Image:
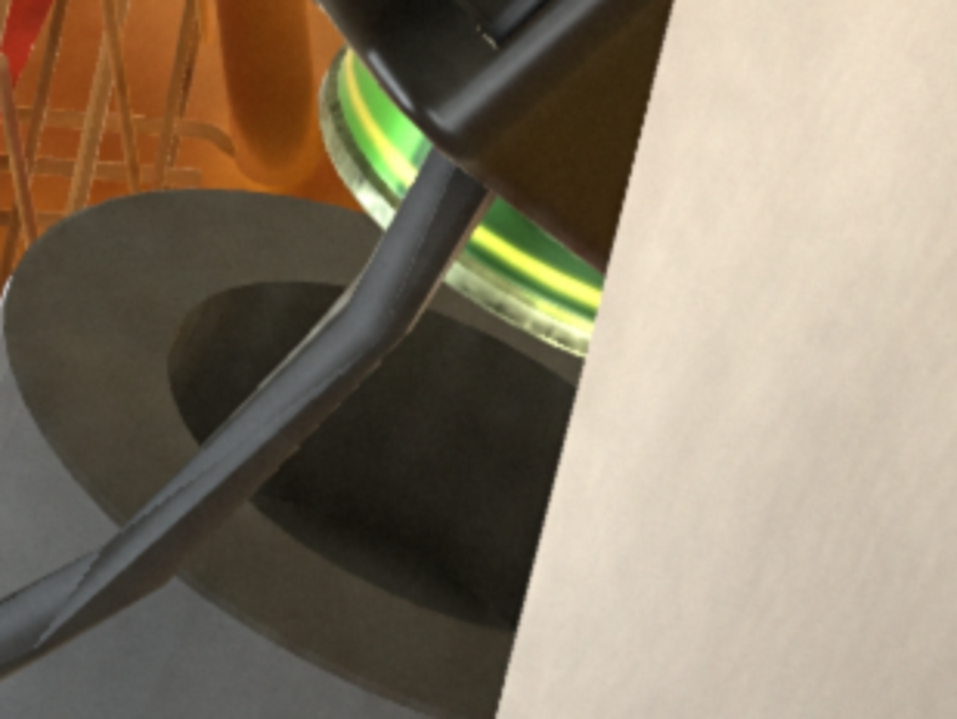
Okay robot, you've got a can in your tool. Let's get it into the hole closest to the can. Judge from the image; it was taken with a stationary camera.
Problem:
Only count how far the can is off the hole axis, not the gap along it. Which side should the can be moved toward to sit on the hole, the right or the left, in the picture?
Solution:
left
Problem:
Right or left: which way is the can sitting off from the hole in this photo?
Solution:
right
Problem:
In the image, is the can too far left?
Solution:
No
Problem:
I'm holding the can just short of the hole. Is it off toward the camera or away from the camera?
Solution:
It's off away from the camera.
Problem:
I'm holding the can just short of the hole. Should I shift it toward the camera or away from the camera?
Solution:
I should shift it toward the camera.
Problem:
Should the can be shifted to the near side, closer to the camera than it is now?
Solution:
Yes
